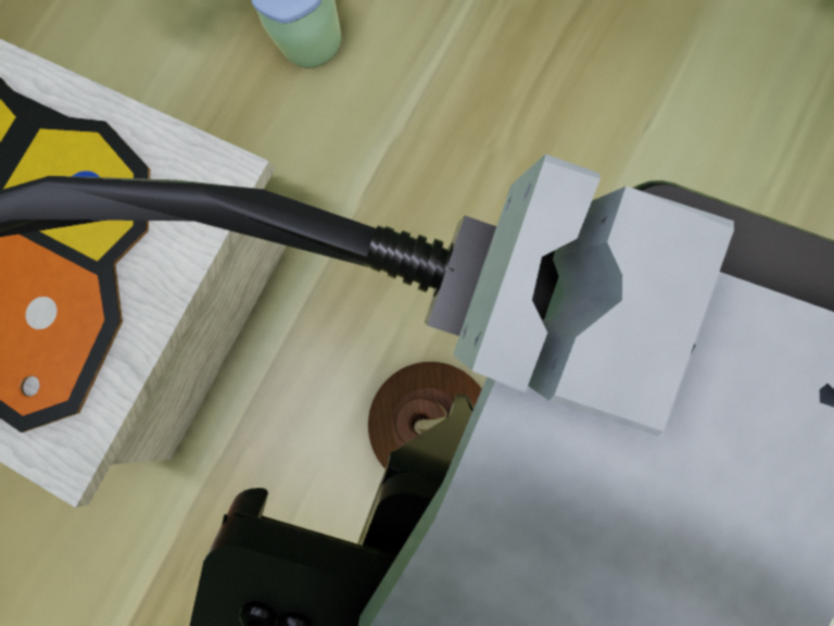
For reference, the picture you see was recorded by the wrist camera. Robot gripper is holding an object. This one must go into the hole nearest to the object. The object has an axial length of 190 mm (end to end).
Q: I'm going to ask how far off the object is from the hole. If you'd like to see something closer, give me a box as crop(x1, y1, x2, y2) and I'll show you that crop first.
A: crop(350, 380, 460, 490)
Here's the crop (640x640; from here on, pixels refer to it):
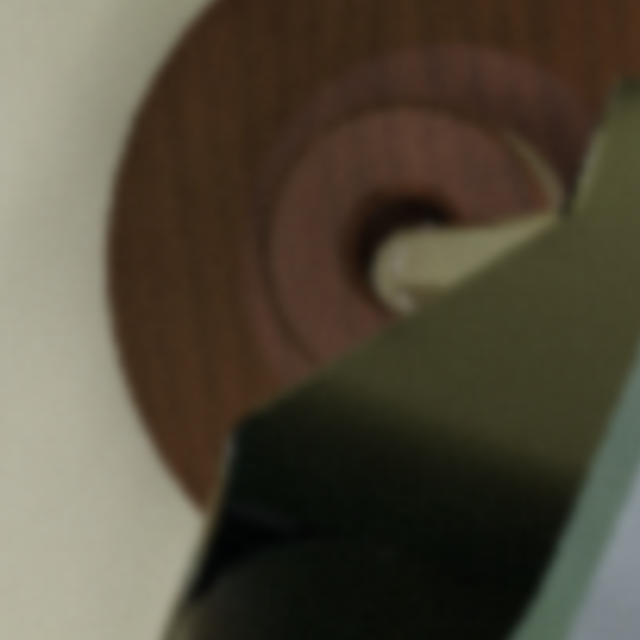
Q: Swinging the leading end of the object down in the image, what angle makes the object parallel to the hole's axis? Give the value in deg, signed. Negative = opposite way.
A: 0
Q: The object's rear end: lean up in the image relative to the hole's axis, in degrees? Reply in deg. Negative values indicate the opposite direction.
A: 0
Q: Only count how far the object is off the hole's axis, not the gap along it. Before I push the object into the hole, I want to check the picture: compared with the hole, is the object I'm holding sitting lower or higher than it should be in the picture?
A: lower
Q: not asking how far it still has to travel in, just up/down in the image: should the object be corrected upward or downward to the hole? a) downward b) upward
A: b
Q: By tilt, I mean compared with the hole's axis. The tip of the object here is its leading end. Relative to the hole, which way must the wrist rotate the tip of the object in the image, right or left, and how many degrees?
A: Right, 13 degrees
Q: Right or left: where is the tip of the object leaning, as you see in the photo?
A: left
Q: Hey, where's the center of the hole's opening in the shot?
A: [406, 249]
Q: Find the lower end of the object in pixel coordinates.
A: [409, 272]
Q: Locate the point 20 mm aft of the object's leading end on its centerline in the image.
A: [440, 271]
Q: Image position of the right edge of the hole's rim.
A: [465, 249]
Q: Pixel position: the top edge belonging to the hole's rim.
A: [406, 188]
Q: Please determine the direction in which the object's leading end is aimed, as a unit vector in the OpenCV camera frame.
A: [-0.12, 0.18, 0.98]
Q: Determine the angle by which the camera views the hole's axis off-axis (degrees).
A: 6
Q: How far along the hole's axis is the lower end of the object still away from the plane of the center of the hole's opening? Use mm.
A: Hard to tell from nearly end-on: roughly 0 to 28 mm. A side view would settle it.
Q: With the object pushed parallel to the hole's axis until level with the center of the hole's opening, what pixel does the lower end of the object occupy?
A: [411, 272]
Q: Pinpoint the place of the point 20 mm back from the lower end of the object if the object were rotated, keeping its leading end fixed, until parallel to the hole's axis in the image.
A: [385, 270]
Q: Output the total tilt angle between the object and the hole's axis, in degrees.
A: 13
